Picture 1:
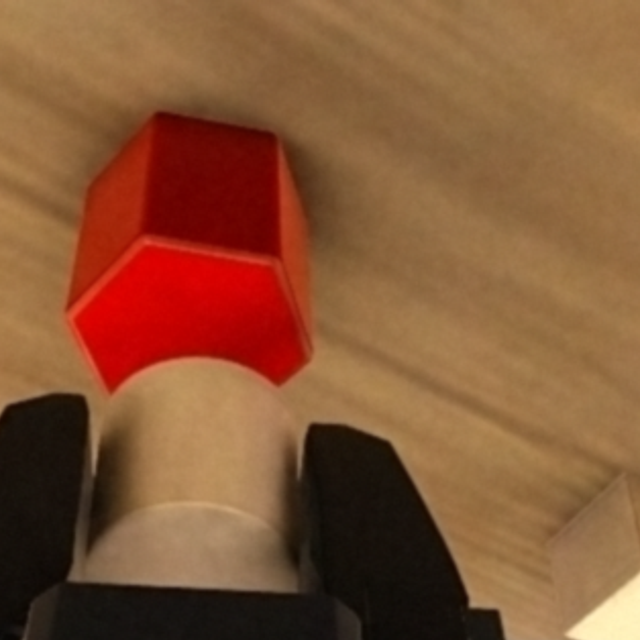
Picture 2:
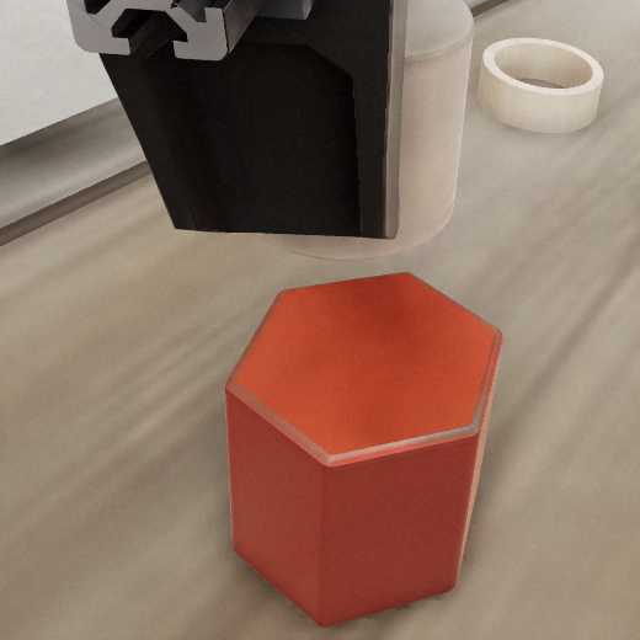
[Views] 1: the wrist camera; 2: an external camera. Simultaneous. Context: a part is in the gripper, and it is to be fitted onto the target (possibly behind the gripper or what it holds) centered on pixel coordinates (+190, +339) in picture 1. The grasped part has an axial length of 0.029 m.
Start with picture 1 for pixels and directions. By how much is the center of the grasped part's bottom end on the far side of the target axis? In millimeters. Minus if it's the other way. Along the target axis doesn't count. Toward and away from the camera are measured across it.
-5.1
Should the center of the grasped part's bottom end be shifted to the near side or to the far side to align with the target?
far side
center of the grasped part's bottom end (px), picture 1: [199, 429]
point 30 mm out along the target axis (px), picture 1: [181, 468]
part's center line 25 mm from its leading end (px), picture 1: [193, 557]
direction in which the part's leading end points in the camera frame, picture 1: [0.03, -0.71, 0.70]
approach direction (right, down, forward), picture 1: [0.03, -0.72, 0.69]
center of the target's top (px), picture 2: [373, 352]
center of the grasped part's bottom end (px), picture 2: [349, 199]
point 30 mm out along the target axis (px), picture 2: [385, 194]
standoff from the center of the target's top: 26.8 mm
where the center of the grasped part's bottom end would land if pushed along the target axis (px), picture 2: [342, 339]
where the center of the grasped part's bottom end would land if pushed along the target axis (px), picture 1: [206, 316]
